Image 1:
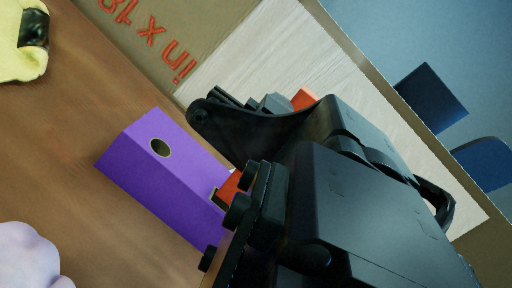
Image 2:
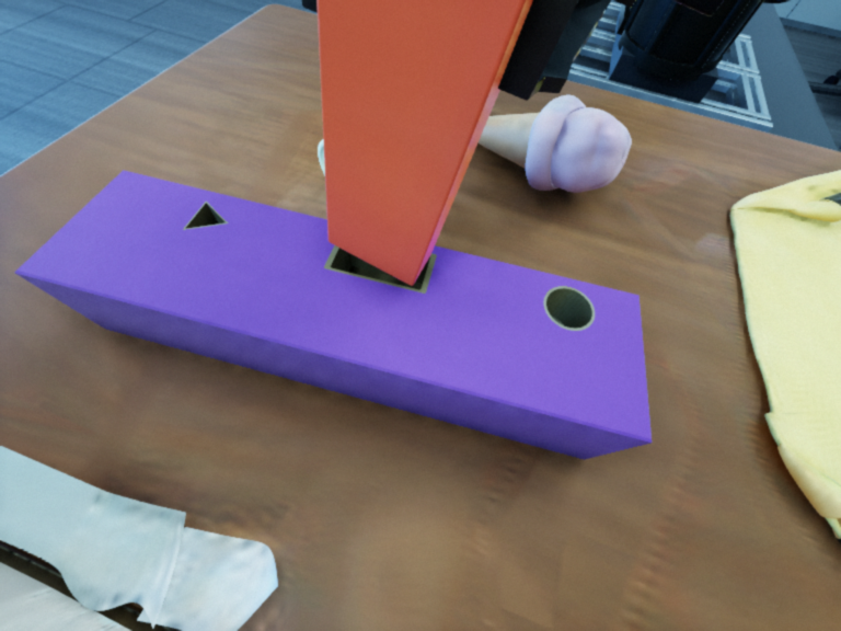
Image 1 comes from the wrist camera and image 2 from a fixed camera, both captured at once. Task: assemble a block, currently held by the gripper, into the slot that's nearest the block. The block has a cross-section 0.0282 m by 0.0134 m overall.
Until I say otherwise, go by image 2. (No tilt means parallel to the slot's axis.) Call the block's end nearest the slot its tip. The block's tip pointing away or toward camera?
away
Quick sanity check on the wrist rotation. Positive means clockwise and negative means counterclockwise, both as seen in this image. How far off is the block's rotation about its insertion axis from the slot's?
10.7°
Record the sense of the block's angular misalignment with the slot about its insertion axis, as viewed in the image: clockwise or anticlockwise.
clockwise
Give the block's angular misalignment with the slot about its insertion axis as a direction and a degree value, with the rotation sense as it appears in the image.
clockwise 10.7 deg
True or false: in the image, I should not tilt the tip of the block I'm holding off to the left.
True
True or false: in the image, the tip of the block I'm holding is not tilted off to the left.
False
